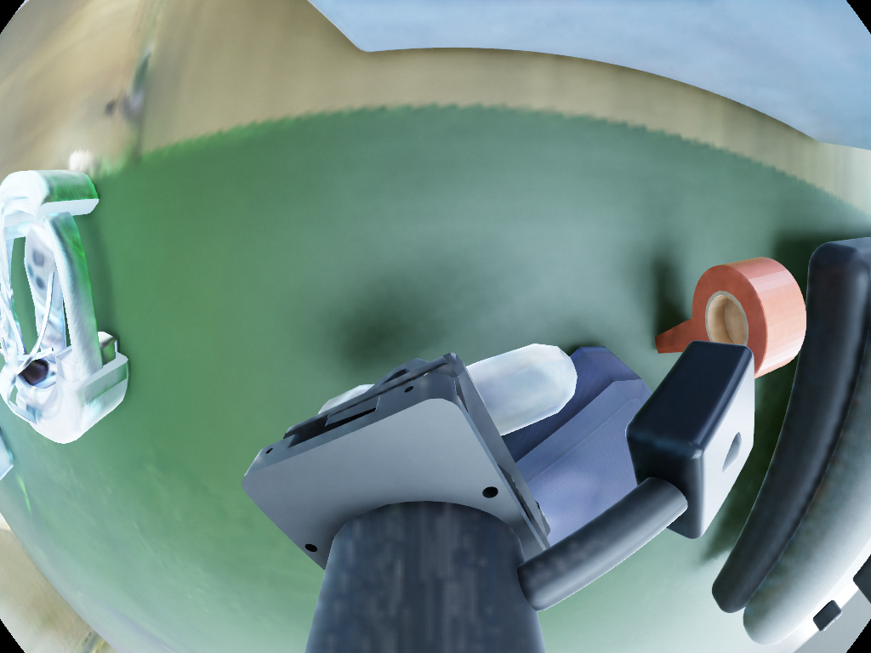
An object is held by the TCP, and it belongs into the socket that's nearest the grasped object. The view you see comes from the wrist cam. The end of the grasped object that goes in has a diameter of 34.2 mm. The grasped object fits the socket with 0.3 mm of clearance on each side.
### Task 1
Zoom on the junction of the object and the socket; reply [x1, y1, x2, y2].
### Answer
[370, 110, 800, 540]
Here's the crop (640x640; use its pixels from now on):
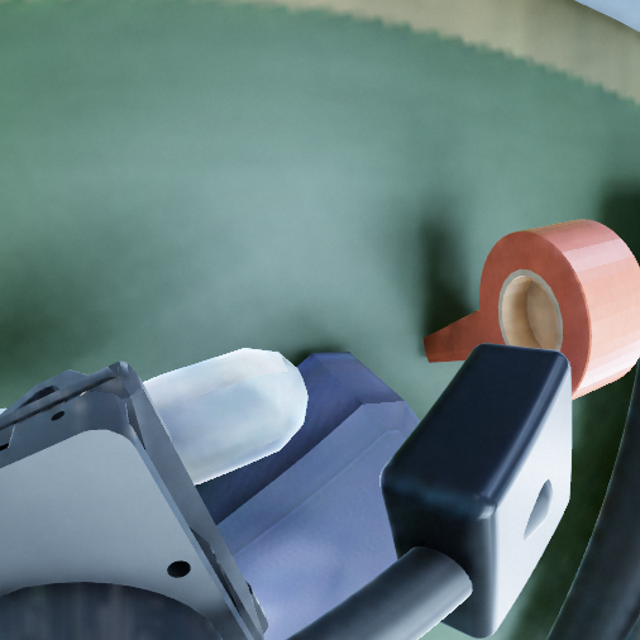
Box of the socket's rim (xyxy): [501, 275, 558, 366]
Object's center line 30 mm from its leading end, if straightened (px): (211, 404)
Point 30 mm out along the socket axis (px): (472, 338)
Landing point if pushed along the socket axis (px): (536, 319)
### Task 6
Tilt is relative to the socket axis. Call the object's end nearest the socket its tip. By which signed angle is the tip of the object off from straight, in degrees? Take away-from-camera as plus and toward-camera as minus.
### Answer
-10°
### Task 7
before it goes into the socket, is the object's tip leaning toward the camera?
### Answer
yes
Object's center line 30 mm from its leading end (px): (214, 416)
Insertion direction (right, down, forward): [0.98, -0.20, -0.06]
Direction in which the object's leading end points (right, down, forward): [0.91, -0.35, -0.20]
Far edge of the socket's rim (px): (503, 329)
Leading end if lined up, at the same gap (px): (298, 384)
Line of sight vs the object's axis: 84°
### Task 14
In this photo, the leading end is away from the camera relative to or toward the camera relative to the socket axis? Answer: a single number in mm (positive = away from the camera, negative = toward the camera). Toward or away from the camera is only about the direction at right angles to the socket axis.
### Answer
-5.1
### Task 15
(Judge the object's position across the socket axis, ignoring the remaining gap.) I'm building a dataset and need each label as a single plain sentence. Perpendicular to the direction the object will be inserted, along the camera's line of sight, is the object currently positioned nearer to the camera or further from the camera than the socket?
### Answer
It is positioned nearer to the camera.
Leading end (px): (302, 383)
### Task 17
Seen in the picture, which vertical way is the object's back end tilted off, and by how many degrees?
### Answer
Down, 8°
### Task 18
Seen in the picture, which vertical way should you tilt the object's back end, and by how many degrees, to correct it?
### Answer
Up, 8°
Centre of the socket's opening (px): (528, 321)
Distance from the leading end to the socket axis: 5.1 mm
